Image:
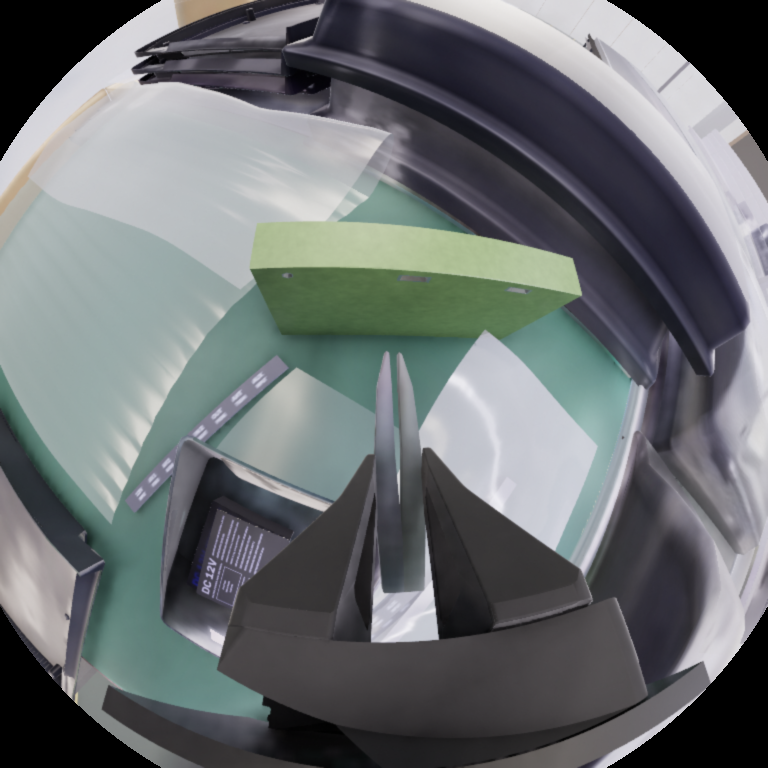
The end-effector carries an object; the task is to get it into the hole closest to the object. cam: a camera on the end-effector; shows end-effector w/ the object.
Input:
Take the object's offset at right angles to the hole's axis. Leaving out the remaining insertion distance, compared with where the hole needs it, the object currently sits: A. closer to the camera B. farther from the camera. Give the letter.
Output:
A

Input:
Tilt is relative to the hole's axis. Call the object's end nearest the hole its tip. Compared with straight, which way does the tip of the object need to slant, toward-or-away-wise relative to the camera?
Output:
Toward the camera

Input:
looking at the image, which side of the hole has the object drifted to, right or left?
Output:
left
